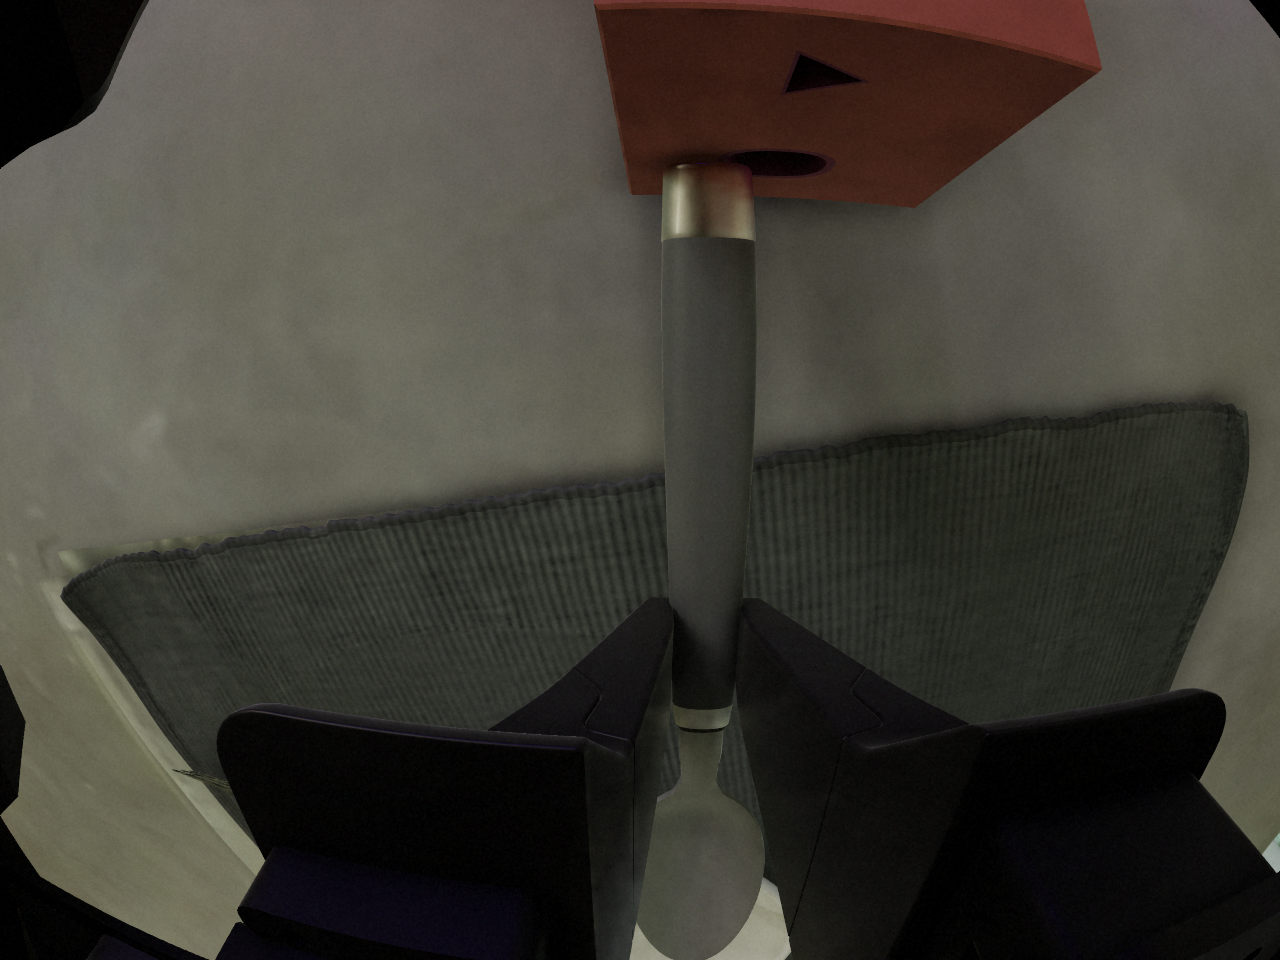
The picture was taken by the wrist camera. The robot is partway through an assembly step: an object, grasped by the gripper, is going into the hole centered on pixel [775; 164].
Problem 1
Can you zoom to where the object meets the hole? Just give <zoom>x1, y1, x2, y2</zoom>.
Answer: <zoom>590, 70, 1020, 500</zoom>
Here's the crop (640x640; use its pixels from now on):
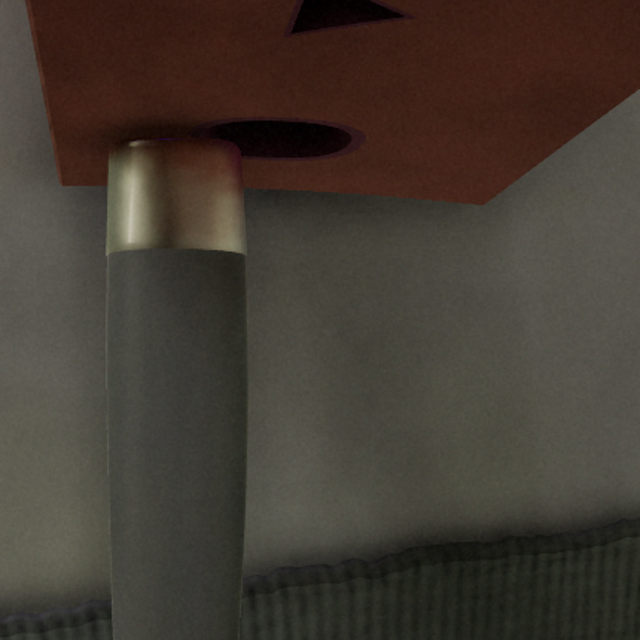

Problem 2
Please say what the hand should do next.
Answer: Tilt the object's rear end 4° toward the viewer, pivoting on its leading end. Move the object 10.9 mm to the right. Then guide it straight in.

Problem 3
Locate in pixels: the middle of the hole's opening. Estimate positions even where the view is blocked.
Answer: (275, 140)

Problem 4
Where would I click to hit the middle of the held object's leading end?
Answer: (174, 145)

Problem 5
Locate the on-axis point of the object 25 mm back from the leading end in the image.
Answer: (177, 370)

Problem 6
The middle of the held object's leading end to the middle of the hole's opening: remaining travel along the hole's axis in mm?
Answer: 0.7 mm

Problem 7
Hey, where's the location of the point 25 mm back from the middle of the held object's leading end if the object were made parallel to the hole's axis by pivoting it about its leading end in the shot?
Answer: (178, 369)

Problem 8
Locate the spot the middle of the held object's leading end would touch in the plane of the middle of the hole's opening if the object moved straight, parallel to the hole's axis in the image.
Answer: (174, 139)
